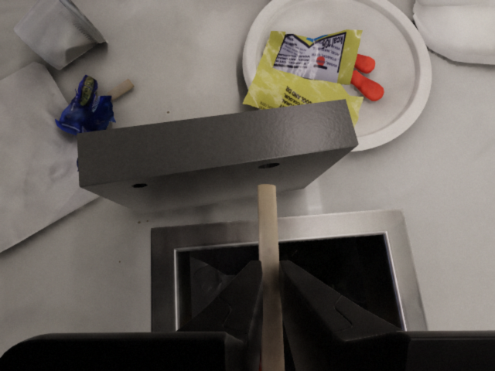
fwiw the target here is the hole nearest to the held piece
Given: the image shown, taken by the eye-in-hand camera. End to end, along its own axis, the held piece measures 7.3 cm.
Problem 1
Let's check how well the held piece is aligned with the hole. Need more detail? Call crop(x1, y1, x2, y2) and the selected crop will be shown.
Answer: crop(190, 130, 320, 260)
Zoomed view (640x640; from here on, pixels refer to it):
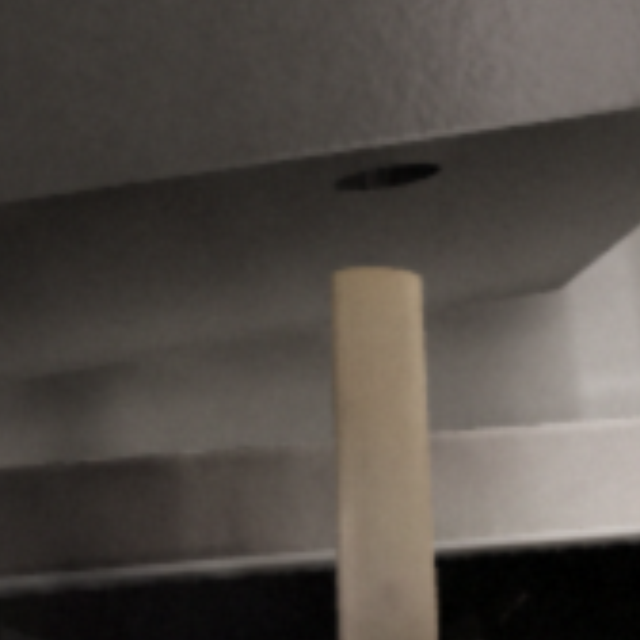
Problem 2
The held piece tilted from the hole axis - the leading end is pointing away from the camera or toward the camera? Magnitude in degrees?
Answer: away, 10°
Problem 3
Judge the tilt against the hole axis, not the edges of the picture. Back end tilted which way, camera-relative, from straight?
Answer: Toward the camera.
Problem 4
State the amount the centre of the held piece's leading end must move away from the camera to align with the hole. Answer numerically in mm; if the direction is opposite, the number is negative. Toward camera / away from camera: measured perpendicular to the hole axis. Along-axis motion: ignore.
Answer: 4.0
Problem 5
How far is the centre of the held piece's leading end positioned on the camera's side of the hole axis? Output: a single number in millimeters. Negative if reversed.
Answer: 4.0
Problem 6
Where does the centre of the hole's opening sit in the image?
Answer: (387, 177)
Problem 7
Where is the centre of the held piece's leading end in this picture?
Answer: (375, 277)
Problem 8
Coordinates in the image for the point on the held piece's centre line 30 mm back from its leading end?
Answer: (387, 614)
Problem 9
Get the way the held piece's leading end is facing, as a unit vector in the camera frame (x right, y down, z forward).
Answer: [-0.01, -0.93, 0.36]
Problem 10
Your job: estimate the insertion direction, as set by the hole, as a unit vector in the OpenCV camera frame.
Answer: [-0.18, -0.96, 0.22]
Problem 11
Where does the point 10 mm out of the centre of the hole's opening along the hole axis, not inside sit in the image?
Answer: (408, 278)
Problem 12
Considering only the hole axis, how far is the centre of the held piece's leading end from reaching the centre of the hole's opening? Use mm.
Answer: 10.1 mm
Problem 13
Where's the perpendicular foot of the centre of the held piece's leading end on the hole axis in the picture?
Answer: (408, 279)
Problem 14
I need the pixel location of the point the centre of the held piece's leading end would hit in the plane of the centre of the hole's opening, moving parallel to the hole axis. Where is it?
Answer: (354, 172)
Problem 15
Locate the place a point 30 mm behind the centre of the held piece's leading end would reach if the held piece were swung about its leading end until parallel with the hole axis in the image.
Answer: (443, 611)
